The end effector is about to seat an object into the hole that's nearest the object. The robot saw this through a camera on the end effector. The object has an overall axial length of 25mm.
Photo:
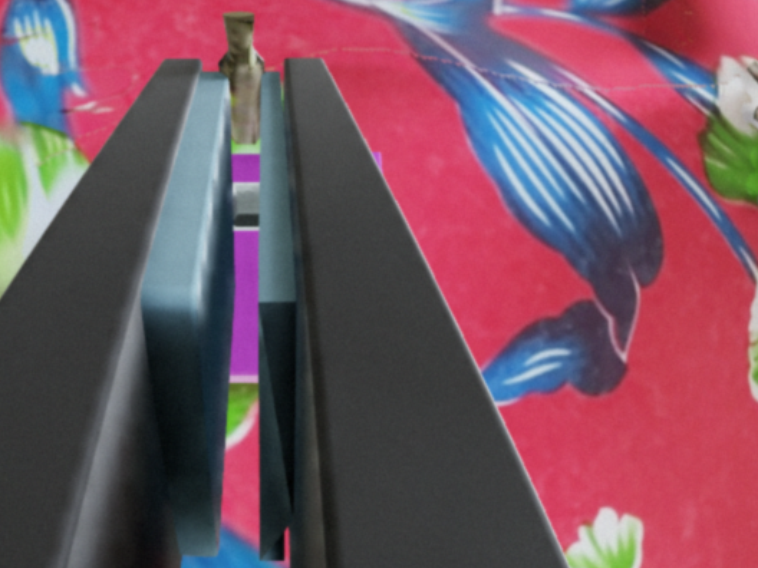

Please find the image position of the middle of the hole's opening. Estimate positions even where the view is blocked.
(248, 206)
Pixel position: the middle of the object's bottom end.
(245, 132)
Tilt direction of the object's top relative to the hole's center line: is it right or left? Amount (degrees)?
left, 1°
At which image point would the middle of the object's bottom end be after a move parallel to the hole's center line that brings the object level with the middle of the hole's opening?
(247, 178)
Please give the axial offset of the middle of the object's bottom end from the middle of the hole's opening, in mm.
17.3 mm
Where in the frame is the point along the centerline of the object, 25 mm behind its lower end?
(238, 14)
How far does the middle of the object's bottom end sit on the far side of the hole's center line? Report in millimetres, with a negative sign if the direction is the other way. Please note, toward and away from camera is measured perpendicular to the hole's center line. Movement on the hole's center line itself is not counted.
4.2
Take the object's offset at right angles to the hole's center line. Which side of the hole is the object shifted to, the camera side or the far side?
The far side, 4.2 mm.
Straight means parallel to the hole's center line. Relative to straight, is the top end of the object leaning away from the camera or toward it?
It leans 2 degrees away from the camera.
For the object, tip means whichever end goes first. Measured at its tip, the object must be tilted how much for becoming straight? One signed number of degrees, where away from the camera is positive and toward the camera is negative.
+2°
